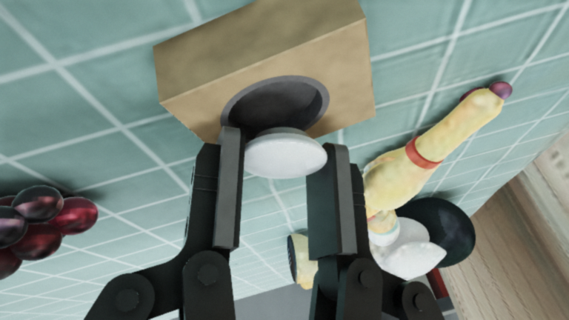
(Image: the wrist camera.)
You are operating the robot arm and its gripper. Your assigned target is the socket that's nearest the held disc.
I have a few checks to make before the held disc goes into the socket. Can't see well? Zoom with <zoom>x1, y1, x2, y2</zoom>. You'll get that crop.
<zoom>180, 40, 370, 230</zoom>
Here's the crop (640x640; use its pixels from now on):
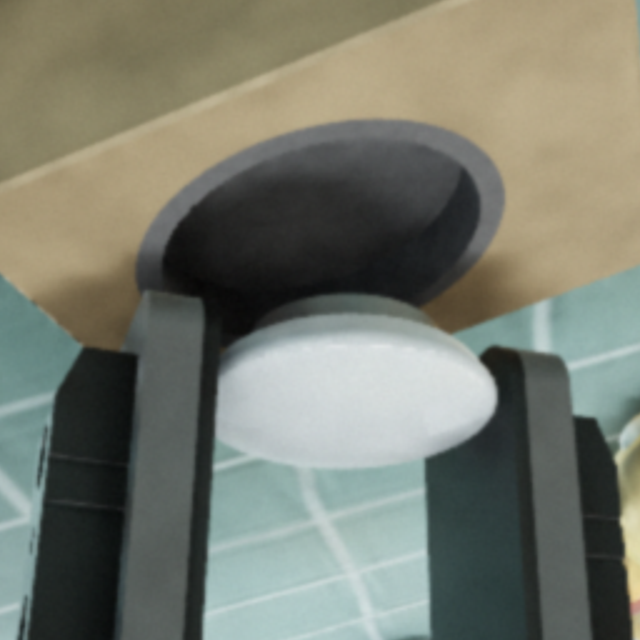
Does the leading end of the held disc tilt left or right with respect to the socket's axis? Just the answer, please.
right
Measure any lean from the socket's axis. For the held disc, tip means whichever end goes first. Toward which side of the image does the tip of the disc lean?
Right
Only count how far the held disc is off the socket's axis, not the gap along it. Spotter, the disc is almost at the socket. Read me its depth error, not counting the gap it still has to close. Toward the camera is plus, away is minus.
-5.8 mm
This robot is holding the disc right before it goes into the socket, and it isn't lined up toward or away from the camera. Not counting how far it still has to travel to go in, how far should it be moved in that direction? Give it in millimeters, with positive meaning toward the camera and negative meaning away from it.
+5.8 mm
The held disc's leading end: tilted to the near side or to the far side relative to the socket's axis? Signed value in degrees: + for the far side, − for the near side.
0
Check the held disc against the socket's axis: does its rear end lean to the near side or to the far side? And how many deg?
0°
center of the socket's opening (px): (324, 249)
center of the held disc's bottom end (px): (344, 342)
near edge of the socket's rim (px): (295, 149)
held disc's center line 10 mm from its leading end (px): (346, 432)
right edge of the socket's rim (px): (480, 203)
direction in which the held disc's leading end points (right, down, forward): [-0.02, -0.91, 0.42]
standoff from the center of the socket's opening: 7.5 mm
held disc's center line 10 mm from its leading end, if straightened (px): (369, 428)
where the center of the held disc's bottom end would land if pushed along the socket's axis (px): (327, 280)
